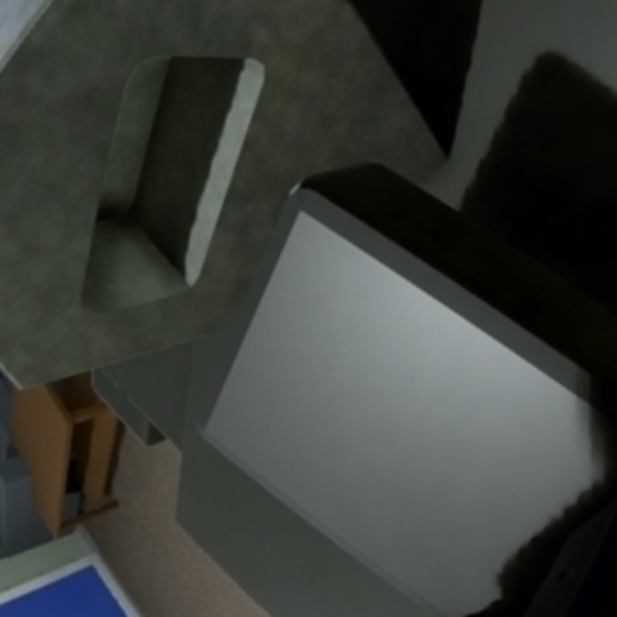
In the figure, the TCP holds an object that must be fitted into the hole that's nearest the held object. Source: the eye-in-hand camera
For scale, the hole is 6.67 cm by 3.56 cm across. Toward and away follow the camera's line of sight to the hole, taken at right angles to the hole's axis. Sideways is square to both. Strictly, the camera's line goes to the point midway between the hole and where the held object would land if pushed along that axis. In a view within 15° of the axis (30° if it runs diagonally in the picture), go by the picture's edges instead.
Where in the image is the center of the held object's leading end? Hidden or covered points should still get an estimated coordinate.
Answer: (273, 293)

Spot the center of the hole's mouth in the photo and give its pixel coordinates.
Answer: (167, 193)

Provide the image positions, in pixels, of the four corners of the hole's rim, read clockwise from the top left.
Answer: (132, 55), (271, 59), (194, 290), (77, 319)

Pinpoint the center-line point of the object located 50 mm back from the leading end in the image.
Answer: (471, 434)

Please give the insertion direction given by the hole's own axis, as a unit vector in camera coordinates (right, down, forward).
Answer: [-0.62, -0.60, 0.50]

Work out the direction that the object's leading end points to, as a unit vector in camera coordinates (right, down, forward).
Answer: [-0.77, -0.54, 0.33]

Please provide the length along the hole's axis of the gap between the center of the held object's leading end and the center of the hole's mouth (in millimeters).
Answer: 32.2 mm

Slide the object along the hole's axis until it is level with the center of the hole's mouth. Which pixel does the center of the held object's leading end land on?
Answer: (190, 208)

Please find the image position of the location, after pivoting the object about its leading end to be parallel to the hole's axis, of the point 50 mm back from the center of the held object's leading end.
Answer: (443, 463)

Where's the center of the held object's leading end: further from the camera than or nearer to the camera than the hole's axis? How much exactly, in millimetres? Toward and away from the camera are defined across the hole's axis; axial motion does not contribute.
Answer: further, 9.6 mm

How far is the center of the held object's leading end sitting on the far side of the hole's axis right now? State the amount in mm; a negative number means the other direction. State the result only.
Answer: 9.6

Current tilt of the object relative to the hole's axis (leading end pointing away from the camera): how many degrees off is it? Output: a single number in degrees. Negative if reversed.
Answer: -10

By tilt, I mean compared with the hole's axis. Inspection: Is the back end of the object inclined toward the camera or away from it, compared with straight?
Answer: The back end is inclined 10° away from the camera.

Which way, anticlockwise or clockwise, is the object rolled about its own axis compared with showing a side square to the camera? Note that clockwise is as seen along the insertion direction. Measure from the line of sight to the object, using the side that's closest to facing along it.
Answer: anticlockwise

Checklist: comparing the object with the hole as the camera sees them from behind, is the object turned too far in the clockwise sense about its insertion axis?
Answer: Yes
